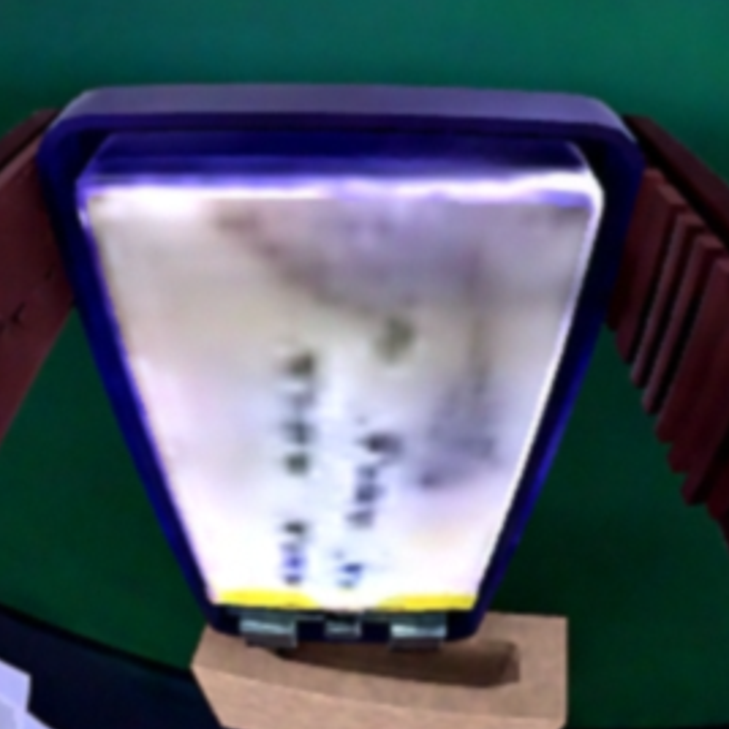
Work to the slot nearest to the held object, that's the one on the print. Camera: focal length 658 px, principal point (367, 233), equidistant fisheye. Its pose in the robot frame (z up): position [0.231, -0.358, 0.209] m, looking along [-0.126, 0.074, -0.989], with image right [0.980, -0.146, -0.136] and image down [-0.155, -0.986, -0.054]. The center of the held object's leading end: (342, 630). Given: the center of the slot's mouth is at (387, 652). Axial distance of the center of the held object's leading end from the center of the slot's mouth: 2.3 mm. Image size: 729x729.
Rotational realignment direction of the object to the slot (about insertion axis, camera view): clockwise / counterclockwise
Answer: clockwise

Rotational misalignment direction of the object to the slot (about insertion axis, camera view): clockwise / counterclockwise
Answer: counterclockwise

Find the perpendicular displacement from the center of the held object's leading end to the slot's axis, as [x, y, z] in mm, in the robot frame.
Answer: [11.2, -4.6, 2.7]

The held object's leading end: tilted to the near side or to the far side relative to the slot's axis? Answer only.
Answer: Far side

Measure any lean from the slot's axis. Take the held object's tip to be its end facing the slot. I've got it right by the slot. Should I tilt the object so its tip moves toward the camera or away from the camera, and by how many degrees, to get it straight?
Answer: Tip toward the camera, 6°

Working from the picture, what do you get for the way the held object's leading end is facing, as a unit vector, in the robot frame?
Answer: [-0.22, -0.76, -0.62]

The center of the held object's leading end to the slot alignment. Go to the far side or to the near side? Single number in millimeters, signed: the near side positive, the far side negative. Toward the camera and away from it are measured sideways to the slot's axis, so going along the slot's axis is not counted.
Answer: 4.9

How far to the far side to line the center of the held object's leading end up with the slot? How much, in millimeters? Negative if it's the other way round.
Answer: -4.9

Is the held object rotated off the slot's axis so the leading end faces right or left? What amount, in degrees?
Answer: 1 degree left

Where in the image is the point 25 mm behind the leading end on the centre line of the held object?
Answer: (341, 594)

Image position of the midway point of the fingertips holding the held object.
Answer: (340, 190)

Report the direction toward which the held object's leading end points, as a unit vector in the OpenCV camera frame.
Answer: [-0.02, 0.81, 0.58]

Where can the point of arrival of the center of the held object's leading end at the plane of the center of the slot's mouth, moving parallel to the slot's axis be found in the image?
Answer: (342, 634)

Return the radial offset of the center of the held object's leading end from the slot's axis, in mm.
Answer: 12.4
